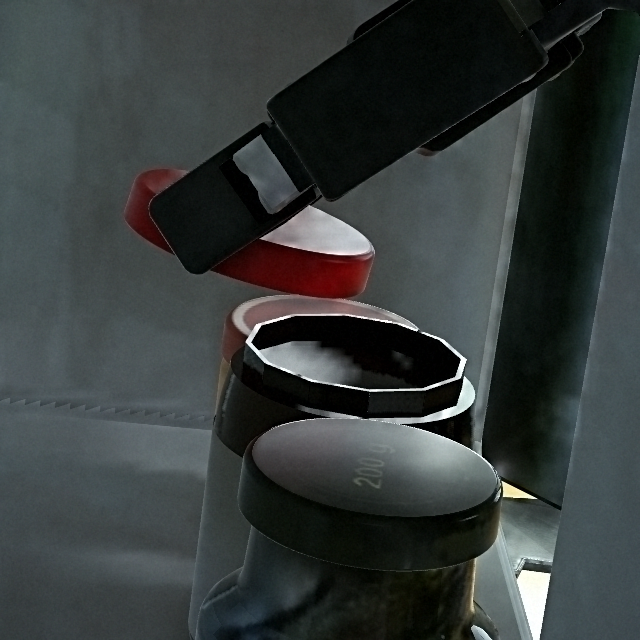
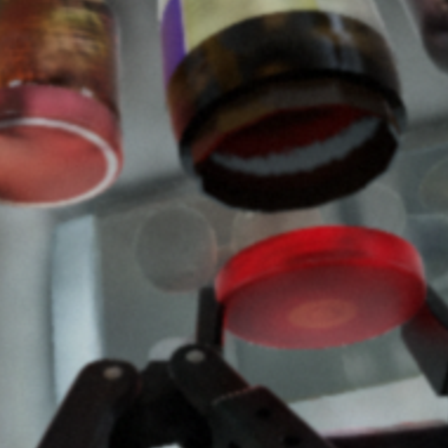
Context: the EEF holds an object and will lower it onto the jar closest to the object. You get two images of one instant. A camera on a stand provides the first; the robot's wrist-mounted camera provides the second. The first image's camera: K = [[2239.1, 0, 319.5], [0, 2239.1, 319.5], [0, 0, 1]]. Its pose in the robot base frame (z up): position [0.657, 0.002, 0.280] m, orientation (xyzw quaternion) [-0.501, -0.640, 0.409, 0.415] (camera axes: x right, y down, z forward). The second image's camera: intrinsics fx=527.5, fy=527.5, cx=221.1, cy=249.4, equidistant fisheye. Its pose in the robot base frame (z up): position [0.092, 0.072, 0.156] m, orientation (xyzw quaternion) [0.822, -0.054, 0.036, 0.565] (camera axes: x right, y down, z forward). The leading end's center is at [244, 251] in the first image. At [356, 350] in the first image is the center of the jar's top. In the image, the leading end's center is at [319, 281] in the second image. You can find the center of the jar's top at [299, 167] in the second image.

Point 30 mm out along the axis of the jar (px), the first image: [371, 239]
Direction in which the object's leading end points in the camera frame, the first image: [-0.30, 0.92, 0.24]
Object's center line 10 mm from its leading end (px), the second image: [322, 311]
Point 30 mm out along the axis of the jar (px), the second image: [321, 273]
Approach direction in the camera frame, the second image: [-0.12, -0.93, 0.36]
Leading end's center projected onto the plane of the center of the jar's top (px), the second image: [306, 214]
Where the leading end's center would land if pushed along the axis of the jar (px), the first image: [234, 336]
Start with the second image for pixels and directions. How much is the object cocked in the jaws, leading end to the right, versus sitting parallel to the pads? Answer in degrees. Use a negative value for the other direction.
2
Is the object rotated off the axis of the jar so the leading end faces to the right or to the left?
Right
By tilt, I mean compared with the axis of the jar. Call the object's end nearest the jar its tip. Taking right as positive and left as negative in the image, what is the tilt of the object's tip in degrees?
4°
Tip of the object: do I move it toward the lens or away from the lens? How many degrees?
Toward the lens, 11°
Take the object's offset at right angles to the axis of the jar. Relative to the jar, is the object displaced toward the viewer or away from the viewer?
Away from the viewer
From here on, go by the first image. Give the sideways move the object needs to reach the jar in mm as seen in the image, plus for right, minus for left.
+32 mm
